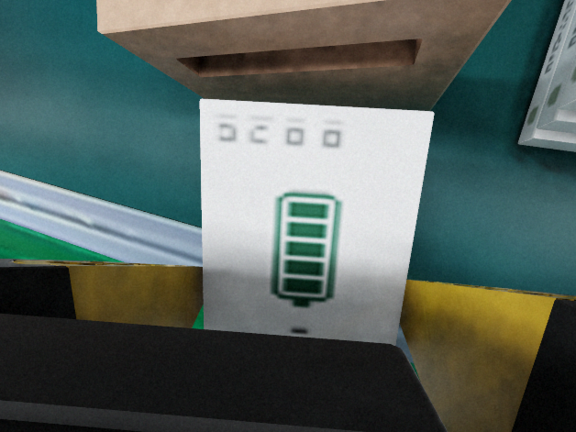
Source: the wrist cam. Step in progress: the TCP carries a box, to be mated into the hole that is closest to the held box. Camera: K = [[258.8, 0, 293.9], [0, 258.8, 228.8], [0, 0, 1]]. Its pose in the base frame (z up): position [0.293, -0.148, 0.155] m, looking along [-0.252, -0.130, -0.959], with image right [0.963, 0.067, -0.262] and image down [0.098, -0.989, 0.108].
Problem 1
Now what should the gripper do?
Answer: Tilt the box's rear end 5° to the near side, pivoting on its leading end. Roll it 13° counterclockwise, as seen from its rear end. Shift the box 9.7 mm left and 2.6 mm to the near side. Then guide it straight in.
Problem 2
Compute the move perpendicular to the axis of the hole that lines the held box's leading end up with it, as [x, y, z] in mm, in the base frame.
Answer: [-8.7, 0.0, 5.0]
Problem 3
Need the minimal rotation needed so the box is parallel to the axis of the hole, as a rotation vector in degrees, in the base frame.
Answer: [-5, 0, 1]
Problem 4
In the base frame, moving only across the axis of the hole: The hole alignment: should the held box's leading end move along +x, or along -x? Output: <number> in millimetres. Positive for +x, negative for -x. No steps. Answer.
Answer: -8.7
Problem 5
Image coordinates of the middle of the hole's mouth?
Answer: [290, 61]
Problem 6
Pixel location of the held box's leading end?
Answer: [315, 109]
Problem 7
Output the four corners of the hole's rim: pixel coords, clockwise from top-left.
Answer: [175, 58], [423, 38], [413, 65], [200, 77]
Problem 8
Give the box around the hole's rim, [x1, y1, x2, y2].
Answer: [175, 38, 423, 77]
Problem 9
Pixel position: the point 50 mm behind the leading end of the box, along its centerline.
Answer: [305, 244]
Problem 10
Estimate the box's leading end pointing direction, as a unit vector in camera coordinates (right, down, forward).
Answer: [0.06, -0.97, -0.22]
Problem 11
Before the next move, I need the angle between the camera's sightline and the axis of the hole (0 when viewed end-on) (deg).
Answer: 65°
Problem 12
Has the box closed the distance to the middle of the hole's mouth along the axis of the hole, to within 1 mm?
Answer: no
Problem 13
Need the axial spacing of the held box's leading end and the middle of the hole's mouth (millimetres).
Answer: 13.8 mm
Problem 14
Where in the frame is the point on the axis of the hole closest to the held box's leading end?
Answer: [287, 104]
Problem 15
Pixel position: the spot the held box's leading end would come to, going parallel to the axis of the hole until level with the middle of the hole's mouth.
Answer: [318, 67]
